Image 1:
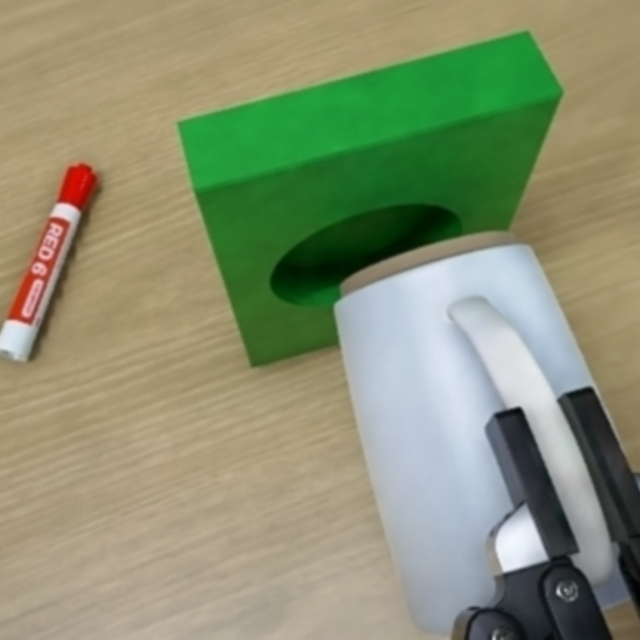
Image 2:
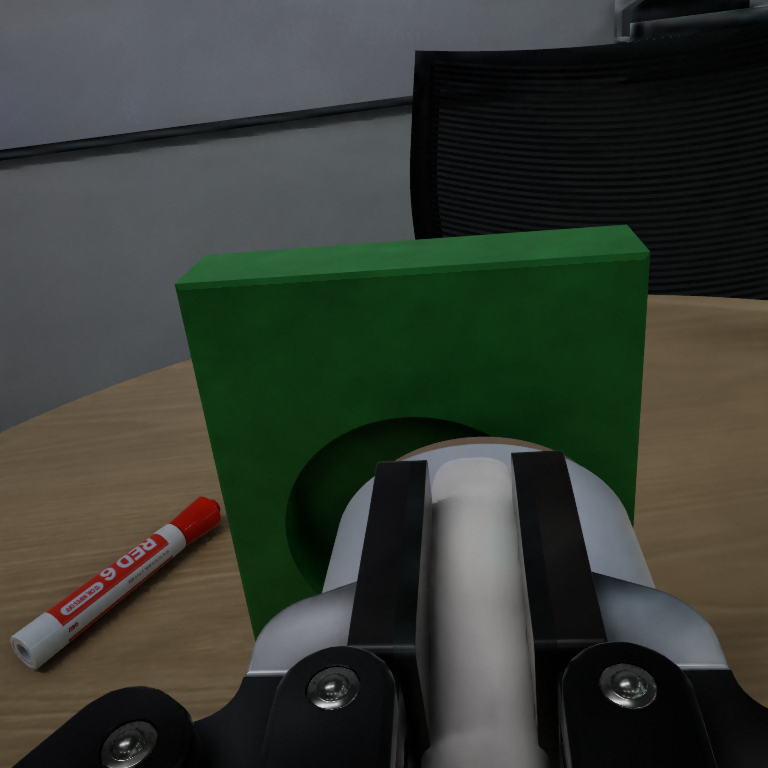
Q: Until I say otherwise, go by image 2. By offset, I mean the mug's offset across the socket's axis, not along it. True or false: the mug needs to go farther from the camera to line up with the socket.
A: True
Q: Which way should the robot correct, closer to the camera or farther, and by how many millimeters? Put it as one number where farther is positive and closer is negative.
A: +15 mm
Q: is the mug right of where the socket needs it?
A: yes
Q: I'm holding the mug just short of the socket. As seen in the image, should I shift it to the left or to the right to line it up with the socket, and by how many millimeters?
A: To the left, 19 mm
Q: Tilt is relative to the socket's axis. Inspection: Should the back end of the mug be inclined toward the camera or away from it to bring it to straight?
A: The back end should be inclined 14.3° toward the camera.
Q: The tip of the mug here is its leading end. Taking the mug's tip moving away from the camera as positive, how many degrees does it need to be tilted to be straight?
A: 14.3°
